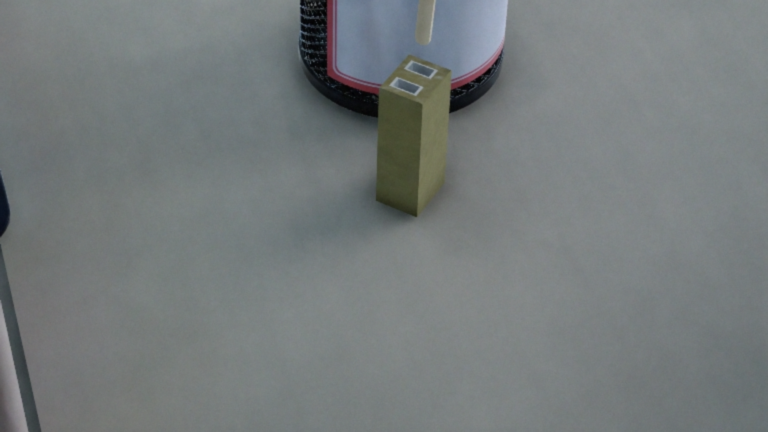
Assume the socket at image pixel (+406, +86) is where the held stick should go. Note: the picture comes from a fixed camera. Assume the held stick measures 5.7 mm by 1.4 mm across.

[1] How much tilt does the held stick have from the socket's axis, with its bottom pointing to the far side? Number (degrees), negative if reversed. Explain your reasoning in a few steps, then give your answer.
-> Bottom at (422, 44)
10 mm back along its center line: (424, 20)
If it were straight, that would be at (423, 22)
The difference has a component of 2.1 px to the far side
At about 1.77 px/mm, that's 2.1 / 1.77 = 1.2 mm
Its rear end leans asin(1.2 / 10) = 7° that way, so its bottom points to the near side
Answer: -7
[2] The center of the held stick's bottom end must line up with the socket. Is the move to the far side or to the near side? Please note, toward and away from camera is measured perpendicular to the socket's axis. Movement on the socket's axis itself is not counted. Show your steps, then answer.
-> Bottom at (422, 44), socket at (406, 86)
Gap along the axis ≈ 8.6 mm
Pushed straight in, it lands at (421, 63)
Its miss has a component of 23.6 px to the far side
Scale that way ≈ 1.81 px/mm
Offset = 23.6 / 1.81 = 13.0 mm
Answer: near side
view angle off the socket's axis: 50 deg
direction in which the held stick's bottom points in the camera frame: [-0.09, 0.79, 0.61]
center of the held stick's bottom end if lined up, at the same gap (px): (407, 67)
